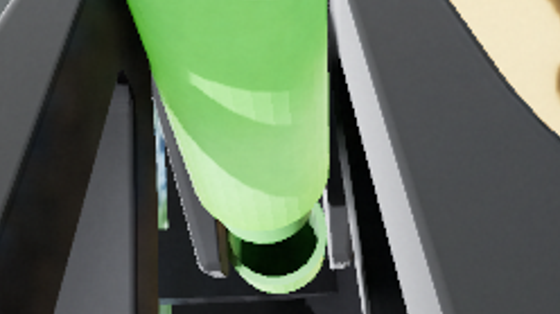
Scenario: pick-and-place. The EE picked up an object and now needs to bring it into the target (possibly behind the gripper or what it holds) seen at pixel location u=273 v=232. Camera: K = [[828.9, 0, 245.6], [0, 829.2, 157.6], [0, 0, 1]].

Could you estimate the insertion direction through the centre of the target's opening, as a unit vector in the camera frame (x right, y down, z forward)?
[0.07, 0.22, 0.97]
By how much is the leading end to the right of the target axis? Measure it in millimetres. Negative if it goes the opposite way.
-0.3
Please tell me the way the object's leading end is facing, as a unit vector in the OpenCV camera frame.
[0.09, 0.44, 0.89]
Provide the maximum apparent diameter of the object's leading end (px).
99 px
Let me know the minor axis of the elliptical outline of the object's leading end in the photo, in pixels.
90 px
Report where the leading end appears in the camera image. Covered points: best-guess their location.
(264, 196)
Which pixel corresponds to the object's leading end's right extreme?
(314, 195)
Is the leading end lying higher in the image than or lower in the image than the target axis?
Higher
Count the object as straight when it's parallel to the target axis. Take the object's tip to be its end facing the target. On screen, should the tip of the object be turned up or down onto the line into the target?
up
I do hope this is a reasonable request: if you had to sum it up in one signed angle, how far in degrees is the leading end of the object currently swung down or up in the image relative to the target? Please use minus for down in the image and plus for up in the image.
-14°
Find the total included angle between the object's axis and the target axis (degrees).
14°
